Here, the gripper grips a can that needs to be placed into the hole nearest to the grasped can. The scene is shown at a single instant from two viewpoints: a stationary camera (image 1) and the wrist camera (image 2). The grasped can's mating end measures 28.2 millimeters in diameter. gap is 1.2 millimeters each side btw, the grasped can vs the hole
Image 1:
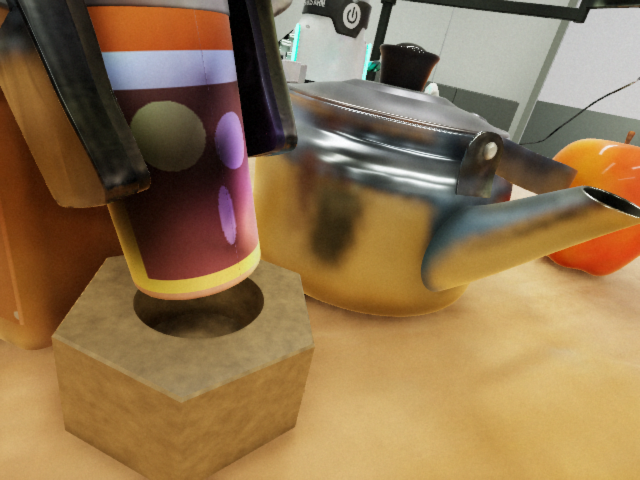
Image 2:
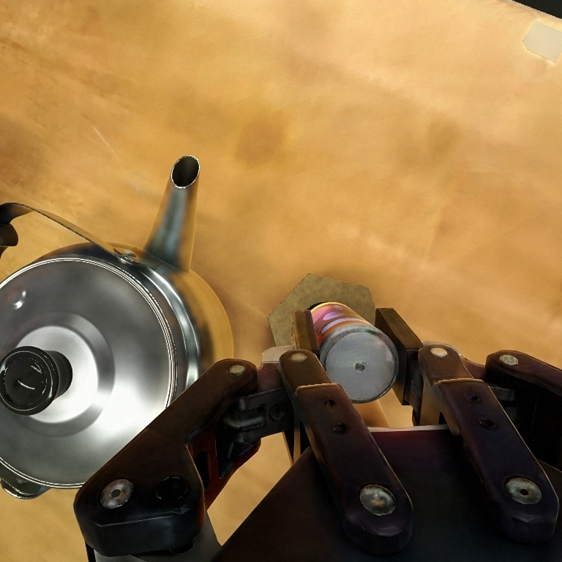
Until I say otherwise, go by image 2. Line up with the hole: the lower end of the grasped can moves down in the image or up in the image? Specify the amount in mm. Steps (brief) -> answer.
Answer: Leading end at [331, 330], hole at [326, 332]
Gap along the axis ≈ 10.1 mm
Pushed straight in, it lands at [331, 328]
Its miss has a component of 3.3 px up in the image
Scale that way ≈ 2.02 px/mm
Offset = 3.3 / 2.02 = 1.6 mm
Final answer: down, 1.6 mm
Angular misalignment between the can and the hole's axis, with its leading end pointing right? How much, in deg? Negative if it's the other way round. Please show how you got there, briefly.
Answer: Leading end at [331, 330]
50 mm back along its center line: [351, 363]
If it were straight, that would be at [330, 339]
The difference has a component of 21.2 px right
At about 2.87 px/mm, that's 21.2 / 2.87 = 7.4 mm
Its rear end leans asin(7.4 / 50) = 9° that way, so its leading end points left
Final answer: -9
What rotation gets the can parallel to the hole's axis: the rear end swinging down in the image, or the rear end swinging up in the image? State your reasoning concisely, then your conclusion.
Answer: Leading end at [331, 330]
50 mm back along its center line: [351, 363]
If it were straight, that would be at [330, 339]
The difference has a component of 23.5 px down in the image
At about 2.86 px/mm, that's 23.5 / 2.86 = 8.2 mm
Its rear end leans asin(8.2 / 50) = 9° that way, so its leading end points up in the image
Final answer: up
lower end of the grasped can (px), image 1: [200, 268]
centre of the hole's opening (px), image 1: [202, 297]
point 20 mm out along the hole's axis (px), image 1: [207, 224]
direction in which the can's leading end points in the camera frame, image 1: [0.03, 0.89, 0.45]
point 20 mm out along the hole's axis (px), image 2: [325, 335]
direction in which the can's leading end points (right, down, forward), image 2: [-0.02, -0.11, 0.99]
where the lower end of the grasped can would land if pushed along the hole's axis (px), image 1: [197, 304]
